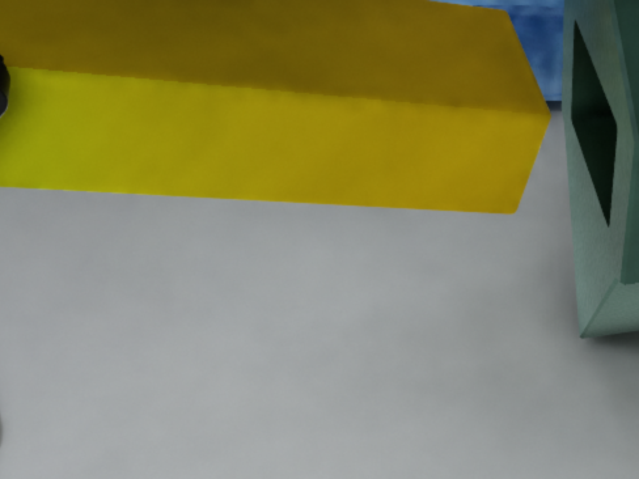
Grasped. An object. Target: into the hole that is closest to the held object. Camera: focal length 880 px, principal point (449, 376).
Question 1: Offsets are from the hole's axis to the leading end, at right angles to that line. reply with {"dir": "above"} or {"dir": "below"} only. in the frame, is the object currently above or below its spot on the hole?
{"dir": "above"}

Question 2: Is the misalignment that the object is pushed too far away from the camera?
No

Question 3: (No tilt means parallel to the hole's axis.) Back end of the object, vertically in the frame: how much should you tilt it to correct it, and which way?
11.8°, down

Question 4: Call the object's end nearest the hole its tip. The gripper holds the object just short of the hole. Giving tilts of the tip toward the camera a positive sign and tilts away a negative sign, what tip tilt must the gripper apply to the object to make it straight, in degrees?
+14.1°

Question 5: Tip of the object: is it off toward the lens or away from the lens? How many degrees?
Away from the lens, 14.1°

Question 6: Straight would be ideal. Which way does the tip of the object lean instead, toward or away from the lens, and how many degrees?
Away from the lens, 14.1°
